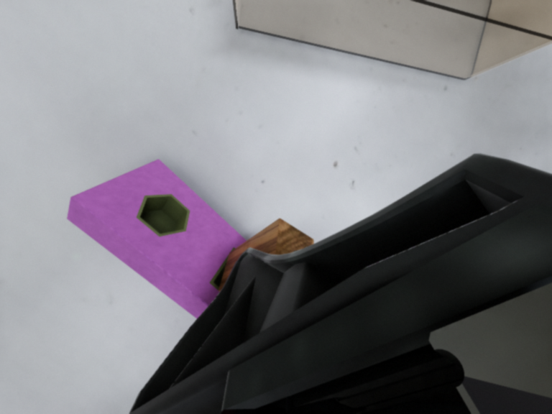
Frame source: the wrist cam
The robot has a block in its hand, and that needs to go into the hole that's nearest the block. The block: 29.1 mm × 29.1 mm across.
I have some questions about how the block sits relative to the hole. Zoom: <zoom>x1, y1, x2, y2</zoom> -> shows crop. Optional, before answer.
<zoom>180, 180, 340, 340</zoom>
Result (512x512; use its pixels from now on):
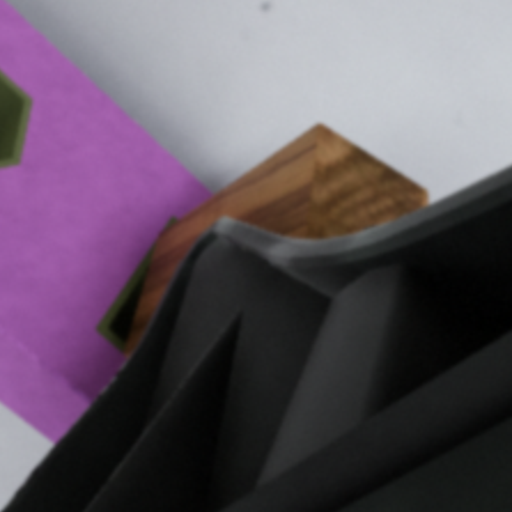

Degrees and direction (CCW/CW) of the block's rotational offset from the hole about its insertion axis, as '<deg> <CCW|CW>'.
17.3 CCW

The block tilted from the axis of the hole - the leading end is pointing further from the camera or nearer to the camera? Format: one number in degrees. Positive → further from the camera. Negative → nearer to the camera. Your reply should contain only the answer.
+2.6

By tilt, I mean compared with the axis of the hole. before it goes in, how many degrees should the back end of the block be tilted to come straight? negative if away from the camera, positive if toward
-2.6°

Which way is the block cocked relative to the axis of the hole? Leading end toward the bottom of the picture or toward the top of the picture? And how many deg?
Up, 0.3°
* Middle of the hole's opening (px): [192, 315]
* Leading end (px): [196, 313]
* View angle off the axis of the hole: 37.3°
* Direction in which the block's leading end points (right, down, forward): [-0.64, 0.48, 0.60]
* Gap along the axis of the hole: 0.0014 m
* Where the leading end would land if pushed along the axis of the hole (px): [192, 315]
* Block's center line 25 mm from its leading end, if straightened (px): [264, 278]
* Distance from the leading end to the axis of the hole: 0.0001 m
